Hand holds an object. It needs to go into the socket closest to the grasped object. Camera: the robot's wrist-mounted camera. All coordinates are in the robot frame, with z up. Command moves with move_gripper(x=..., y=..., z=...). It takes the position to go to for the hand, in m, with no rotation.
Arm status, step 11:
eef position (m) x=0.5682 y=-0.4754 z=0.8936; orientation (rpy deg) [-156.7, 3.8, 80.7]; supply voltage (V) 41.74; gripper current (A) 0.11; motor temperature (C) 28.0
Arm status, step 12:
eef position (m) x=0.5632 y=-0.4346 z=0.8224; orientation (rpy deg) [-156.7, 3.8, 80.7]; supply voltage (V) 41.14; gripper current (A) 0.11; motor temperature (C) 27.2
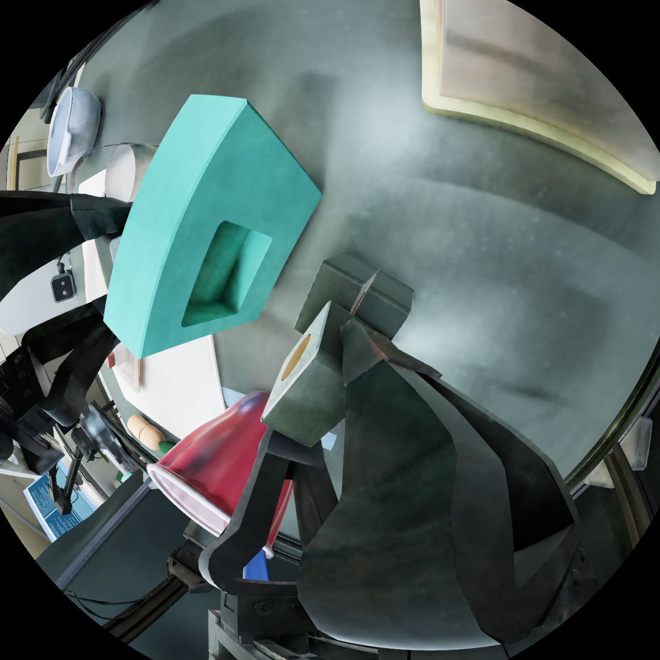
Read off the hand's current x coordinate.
0.5632

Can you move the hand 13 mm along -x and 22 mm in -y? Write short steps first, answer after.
Now at x=0.5632 y=-0.4346 z=0.8224
Move by x=-0.0130 y=-0.0220 z=0.0000
x: 0.5632 - 0.0130 = 0.5502
y: -0.4346 - 0.0220 = -0.4566
z: 0.8224 + 0.0000 = 0.8224
Final answer: move_gripper(x=0.5502, y=-0.4566, z=0.8224)

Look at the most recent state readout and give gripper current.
0.11 A
